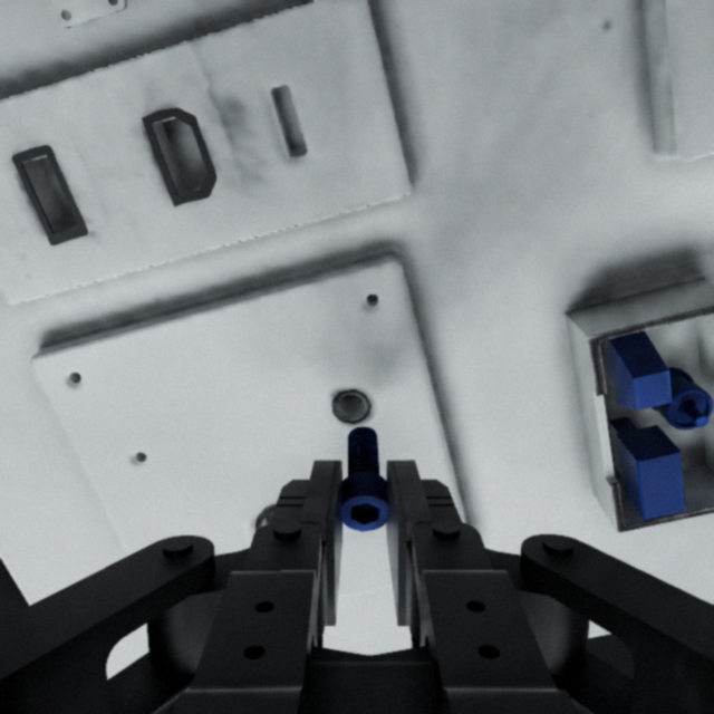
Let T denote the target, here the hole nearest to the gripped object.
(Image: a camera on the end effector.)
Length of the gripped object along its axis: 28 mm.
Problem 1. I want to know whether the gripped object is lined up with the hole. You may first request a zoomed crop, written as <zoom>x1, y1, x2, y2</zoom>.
<zoom>260, 360, 440, 540</zoom>
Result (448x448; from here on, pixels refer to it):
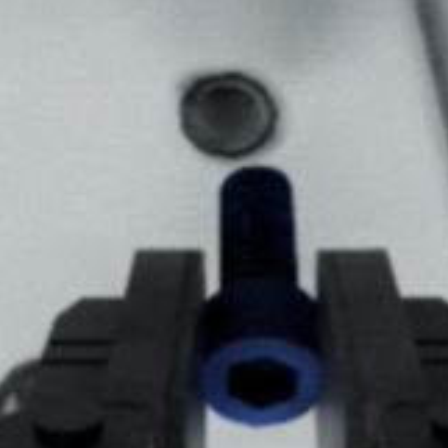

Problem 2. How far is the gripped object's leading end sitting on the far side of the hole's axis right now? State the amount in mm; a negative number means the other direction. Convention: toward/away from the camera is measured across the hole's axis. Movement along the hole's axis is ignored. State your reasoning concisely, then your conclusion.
Leading end at [255, 190], hole at [227, 116]
Gap along the axis ≈ 14.9 mm
Pushed straight in, it lands at [255, 128]
Its miss has a component of 12.0 px farther from the camera
Scale that way ≈ 7.48 px/mm
Offset = 12.0 / 7.48 = 1.6 mm
Final answer: 1.6

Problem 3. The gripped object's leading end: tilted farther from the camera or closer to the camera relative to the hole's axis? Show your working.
If it were straight, the gripped object would be seen about 29° from end-on
It's seen about 41° from end-on
Its tail end leans 41 - 29 = 12° farther from the camera, so its leading end points closer to the camera
Final answer: Closer

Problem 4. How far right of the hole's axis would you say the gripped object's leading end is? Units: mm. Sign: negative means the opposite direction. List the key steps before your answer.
Leading end at [255, 190], hole at [227, 116]
Gap along the axis ≈ 14.9 mm
Pushed straight in, it lands at [255, 128]
Its miss has a component of 27.6 px right
Scale that way ≈ 8.36 px/mm
Offset = 27.6 / 8.36 = 3.3 mm
Final answer: 3.3
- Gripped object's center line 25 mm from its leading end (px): [261, 359]
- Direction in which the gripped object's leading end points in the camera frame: [-0.02, -0.56, 0.83]
